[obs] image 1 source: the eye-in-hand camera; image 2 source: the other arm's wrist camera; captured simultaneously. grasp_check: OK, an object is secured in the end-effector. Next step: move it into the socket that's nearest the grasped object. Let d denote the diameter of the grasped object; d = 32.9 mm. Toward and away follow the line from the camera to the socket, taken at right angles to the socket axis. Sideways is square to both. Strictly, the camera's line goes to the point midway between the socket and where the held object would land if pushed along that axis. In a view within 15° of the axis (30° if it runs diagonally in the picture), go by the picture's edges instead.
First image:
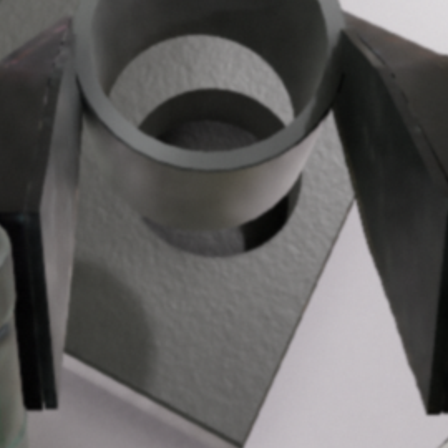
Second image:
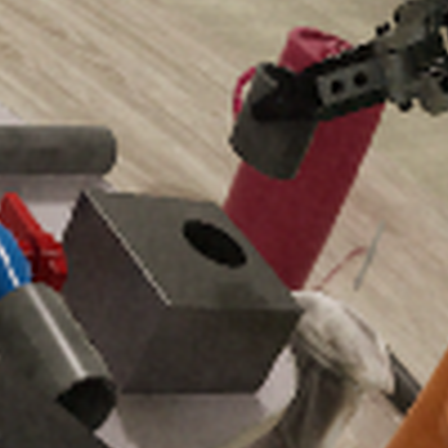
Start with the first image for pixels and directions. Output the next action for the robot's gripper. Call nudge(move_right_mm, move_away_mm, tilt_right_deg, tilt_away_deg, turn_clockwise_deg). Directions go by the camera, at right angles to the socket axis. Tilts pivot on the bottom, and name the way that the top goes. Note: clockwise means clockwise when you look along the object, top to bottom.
nudge(3.8, 6.6, 1, 1, 0)
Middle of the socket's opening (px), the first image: [213, 170]
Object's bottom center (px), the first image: [198, 122]
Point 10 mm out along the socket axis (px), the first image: [216, 154]
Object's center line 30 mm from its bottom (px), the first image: [206, 47]
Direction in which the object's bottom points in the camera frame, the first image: [0.07, 0.35, 0.93]
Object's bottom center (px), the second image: [262, 157]
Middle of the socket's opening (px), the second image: [214, 243]
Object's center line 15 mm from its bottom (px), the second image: [276, 124]
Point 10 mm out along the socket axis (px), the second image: [223, 223]
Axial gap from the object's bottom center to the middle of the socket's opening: 45.3 mm
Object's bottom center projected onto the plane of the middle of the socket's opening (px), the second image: [219, 253]
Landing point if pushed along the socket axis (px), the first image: [187, 199]
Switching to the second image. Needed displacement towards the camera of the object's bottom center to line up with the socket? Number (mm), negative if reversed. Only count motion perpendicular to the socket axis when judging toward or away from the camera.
-6.4
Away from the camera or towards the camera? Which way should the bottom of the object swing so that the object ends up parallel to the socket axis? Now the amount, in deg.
Towards, 1.2°
